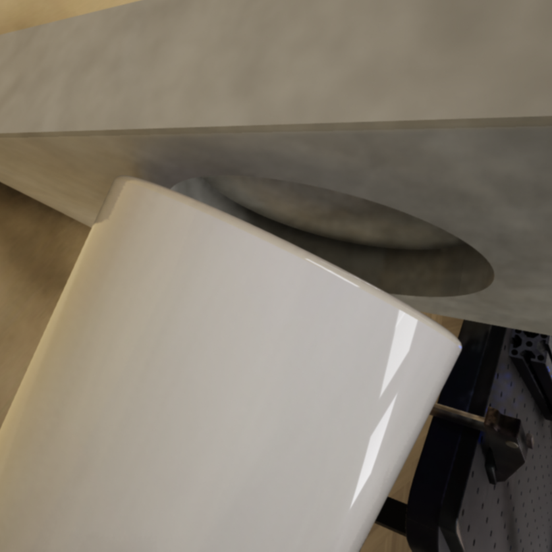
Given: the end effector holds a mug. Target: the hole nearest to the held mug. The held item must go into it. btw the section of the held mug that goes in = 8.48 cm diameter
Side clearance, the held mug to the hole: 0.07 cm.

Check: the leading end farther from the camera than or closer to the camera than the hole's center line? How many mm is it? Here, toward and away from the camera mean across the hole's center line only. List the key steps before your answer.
Leading end at (281, 259), hole at (319, 246)
Gap along the axis ≈ 10.1 mm
Pushed straight in, it lands at (292, 219)
Its miss has a component of 19.3 px closer to the camera
Scale that way ≈ 1.08 px/mm
Offset = 19.3 / 1.08 = 17.9 mm
Answer: 17.9 mm closer
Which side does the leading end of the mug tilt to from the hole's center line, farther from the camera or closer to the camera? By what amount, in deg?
8° closer
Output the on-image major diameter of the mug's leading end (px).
386
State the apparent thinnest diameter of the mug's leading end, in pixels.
30
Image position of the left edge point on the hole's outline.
(169, 206)
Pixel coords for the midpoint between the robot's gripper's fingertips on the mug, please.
(101, 510)
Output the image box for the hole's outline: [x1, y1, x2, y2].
[168, 175, 493, 296]
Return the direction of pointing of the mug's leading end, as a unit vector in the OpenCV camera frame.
[0.45, -0.89, 0.11]
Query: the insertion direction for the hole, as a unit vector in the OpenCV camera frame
[0.29, -0.92, 0.27]
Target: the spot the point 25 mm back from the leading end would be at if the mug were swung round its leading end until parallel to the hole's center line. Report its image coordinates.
(251, 365)
